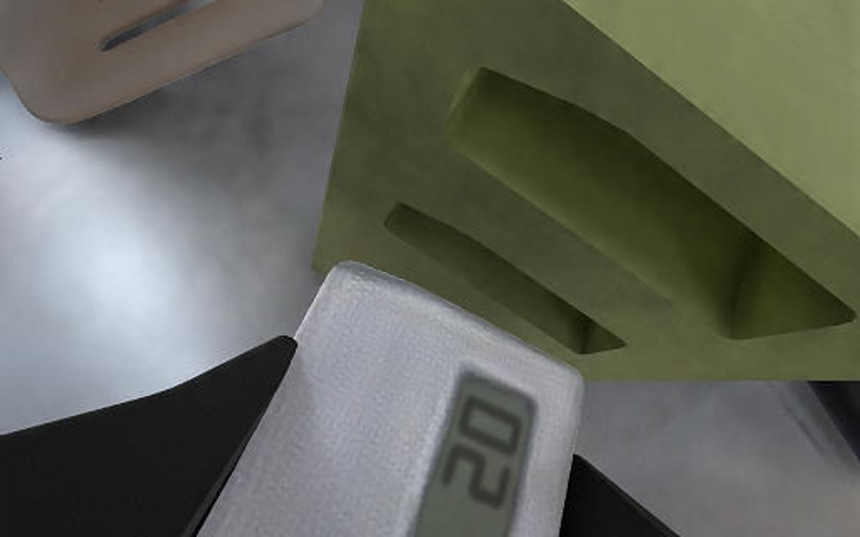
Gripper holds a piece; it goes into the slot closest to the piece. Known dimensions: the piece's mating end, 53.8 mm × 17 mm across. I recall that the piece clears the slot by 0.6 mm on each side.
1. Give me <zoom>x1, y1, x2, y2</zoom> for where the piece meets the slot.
<zoom>270, 17, 790, 537</zoom>
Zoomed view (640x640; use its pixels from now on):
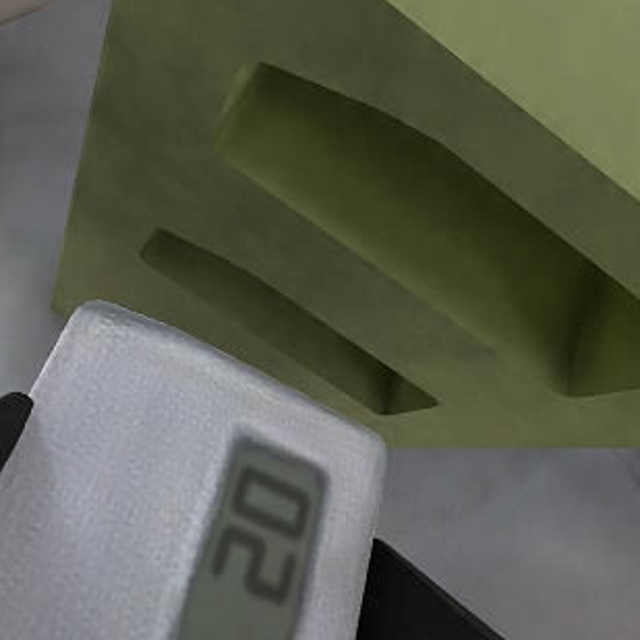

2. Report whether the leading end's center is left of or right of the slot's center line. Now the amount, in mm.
4 mm left

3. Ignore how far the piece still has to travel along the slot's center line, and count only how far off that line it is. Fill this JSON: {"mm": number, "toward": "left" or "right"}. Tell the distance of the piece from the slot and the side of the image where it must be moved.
{"mm": 4, "toward": "right"}

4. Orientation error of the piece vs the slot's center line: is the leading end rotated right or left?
left

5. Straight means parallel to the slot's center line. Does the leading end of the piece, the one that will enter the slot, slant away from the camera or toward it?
away

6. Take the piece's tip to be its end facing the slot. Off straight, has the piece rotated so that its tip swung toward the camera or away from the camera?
Away from the camera

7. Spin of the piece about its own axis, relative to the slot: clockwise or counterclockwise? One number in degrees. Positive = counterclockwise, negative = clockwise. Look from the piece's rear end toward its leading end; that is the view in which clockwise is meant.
-1.2

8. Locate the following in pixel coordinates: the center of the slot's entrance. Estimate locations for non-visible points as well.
(285,328)

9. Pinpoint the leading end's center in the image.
(235,376)

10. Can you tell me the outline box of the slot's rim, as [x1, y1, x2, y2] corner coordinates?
[139, 226, 434, 416]

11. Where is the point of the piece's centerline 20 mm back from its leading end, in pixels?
(192,502)

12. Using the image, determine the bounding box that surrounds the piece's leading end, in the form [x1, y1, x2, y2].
[82, 293, 380, 446]

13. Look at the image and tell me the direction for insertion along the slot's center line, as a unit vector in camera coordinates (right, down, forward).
[0.46, -0.80, 0.38]

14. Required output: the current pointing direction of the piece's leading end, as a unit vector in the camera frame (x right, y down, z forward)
[0.34, -0.83, 0.45]

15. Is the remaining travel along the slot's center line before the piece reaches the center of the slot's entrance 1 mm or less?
no

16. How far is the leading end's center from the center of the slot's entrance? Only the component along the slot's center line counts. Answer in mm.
11 mm

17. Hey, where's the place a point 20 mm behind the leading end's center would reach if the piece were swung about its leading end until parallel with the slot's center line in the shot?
(175,495)

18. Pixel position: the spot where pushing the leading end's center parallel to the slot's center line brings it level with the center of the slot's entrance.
(264,319)
